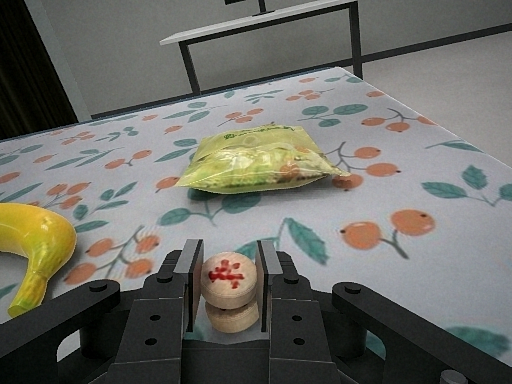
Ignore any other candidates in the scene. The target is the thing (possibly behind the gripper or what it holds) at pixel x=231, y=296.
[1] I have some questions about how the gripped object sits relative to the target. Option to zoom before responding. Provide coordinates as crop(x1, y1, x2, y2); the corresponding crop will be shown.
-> crop(180, 240, 280, 340)
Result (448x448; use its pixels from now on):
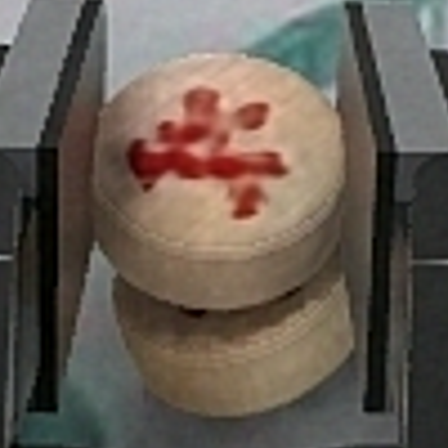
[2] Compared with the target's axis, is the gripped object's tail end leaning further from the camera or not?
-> no
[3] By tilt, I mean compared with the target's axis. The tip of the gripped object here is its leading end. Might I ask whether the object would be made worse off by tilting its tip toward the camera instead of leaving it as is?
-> No
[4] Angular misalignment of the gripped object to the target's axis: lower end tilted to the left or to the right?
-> left
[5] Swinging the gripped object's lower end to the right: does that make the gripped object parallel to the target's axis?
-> yes
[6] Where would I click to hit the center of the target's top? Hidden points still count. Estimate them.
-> (230,254)
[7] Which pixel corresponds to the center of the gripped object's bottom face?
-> (218,209)
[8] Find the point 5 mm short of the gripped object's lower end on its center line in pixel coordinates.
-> (219,174)
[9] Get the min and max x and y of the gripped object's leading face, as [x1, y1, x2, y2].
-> [89, 114, 345, 317]
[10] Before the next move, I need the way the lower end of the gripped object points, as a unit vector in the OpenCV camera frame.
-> [-0.06, 0.81, 0.58]
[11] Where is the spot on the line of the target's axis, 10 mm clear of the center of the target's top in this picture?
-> (206,178)
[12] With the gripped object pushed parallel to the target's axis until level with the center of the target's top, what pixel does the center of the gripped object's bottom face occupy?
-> (233,255)
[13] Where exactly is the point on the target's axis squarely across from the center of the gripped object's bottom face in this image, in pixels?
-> (215,208)
